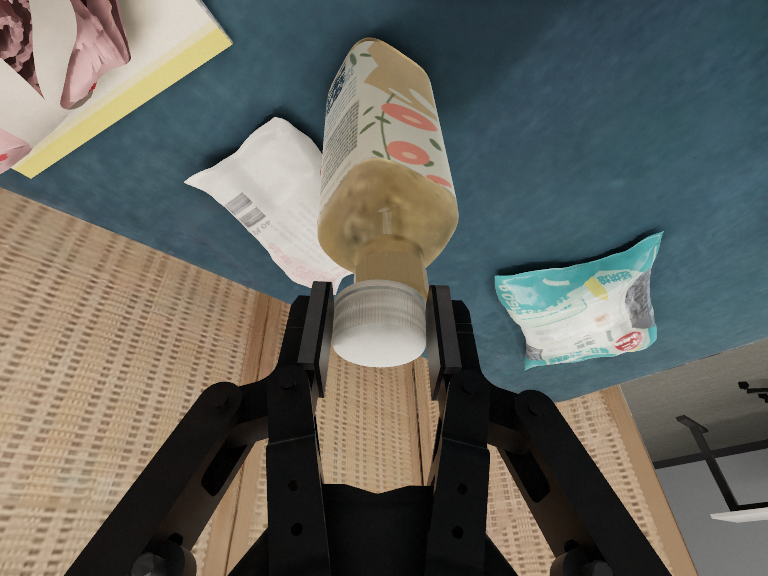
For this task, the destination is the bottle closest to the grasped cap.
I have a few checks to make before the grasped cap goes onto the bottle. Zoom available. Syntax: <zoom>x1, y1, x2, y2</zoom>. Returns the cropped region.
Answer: <zoom>290, 190, 470, 370</zoom>
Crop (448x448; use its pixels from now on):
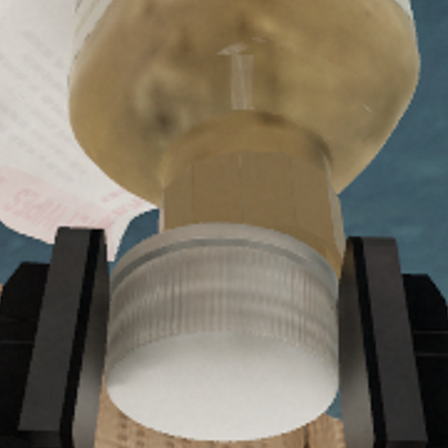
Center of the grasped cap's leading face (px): [223, 292]
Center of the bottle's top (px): [253, 281]
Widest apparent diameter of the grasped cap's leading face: 230 px
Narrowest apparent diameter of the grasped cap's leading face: 129 px
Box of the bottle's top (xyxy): [159, 223, 347, 330]
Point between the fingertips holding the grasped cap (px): [223, 298]
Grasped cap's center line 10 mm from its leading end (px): [222, 344]
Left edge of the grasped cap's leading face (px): [109, 293]
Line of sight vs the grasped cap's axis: 56°
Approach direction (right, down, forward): [-0.04, -0.80, 0.59]
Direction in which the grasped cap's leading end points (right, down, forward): [0.01, -0.80, 0.60]
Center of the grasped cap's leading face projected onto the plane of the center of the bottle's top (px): [222, 274]
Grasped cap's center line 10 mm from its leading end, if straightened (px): [225, 344]

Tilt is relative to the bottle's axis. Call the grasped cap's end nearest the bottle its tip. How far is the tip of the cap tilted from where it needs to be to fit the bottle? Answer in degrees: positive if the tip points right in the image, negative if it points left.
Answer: +3°

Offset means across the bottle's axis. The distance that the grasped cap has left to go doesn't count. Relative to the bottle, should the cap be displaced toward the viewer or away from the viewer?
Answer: Away from the viewer
